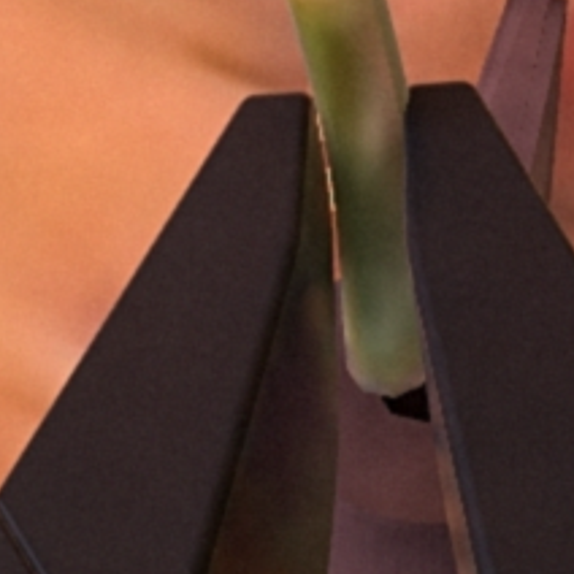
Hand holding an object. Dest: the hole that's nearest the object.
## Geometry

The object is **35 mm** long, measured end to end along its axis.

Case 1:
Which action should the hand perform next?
Swing the object's tail end 6.6 degrees right, pivoting on its leading end. Shift the object 2 mm right and 4 mm farther from the camera. Then push it straight in.
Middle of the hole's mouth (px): (425, 384)
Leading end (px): (389, 365)
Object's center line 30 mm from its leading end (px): (335, 10)
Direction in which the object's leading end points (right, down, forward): [0.15, 0.82, 0.55]
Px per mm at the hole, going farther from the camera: 11.8
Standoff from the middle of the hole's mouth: 7 mm
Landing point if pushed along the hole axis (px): (388, 432)
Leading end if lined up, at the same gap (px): (428, 317)
